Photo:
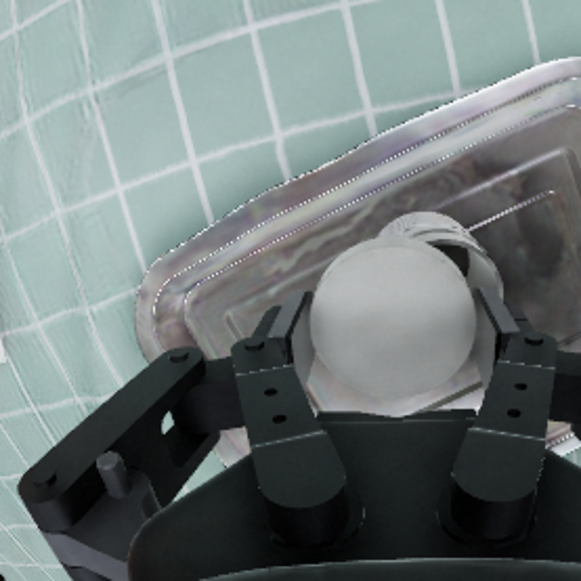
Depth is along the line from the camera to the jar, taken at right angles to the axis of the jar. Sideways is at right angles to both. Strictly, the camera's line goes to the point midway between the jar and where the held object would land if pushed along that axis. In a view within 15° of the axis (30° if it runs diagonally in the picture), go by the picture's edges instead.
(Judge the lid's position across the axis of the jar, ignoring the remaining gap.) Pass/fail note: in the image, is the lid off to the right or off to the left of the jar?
Off to the left
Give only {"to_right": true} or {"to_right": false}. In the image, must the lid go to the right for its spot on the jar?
{"to_right": true}
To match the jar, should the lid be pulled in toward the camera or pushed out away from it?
Pushed out
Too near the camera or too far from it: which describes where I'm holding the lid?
Too near the camera.
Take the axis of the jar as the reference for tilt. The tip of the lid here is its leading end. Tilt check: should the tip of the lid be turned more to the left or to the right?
left
